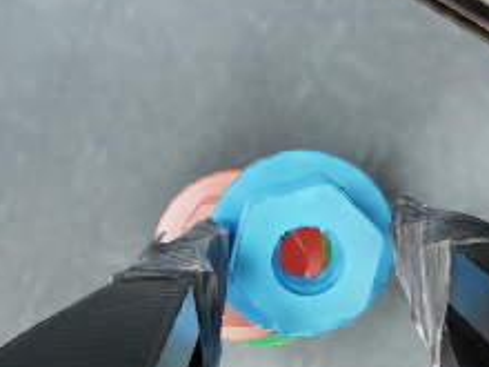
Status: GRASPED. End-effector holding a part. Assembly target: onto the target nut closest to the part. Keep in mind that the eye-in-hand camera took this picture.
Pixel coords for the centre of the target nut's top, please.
(237, 265)

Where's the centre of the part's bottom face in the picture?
(301, 243)

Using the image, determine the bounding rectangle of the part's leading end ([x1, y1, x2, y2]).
[206, 149, 393, 332]

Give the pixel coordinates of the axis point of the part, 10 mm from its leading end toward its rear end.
(306, 256)

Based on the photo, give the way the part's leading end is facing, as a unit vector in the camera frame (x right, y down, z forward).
[-0.01, -0.16, 0.99]

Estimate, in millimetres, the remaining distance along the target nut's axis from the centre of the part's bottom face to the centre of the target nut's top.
Unclear when looking along the axis: probably 0 to 16 mm. A side view would help.

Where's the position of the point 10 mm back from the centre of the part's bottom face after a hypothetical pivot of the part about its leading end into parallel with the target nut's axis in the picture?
(305, 252)

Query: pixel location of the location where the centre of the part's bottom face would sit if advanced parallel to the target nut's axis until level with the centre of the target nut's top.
(299, 239)

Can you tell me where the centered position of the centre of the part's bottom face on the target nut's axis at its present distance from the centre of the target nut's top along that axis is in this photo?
(237, 269)

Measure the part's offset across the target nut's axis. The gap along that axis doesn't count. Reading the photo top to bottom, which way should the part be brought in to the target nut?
Toward the bottom

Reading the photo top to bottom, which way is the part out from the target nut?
Toward the top

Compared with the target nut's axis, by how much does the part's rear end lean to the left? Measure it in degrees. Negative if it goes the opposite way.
-2
